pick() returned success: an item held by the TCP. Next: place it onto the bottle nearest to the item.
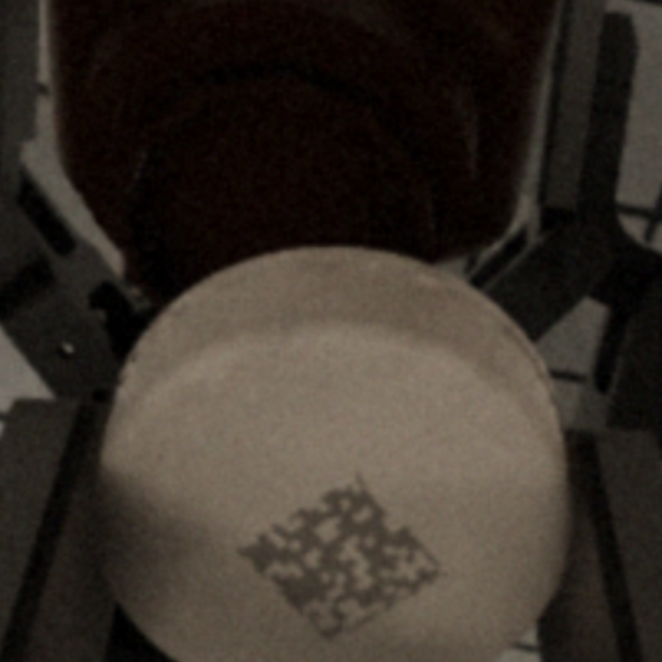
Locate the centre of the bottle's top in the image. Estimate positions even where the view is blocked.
[273, 232]
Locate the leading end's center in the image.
[337, 451]
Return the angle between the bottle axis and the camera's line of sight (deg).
28 deg
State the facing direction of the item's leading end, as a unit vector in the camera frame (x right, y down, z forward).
[-0.02, -0.55, 0.83]
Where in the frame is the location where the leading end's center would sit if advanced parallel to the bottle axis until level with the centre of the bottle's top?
[351, 269]
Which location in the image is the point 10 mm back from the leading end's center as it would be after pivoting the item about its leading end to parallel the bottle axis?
[332, 526]
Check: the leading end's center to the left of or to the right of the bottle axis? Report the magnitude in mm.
right, 8 mm
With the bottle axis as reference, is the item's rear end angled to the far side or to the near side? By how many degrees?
near side, 4 deg
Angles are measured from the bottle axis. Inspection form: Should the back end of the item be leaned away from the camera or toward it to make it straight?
The back end should be leaned 4° away from the camera.
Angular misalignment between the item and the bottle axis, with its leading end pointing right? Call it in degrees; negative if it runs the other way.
0
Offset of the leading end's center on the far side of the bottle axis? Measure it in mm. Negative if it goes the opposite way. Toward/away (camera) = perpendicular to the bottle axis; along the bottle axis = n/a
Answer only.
3
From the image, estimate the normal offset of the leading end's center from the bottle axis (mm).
9 mm
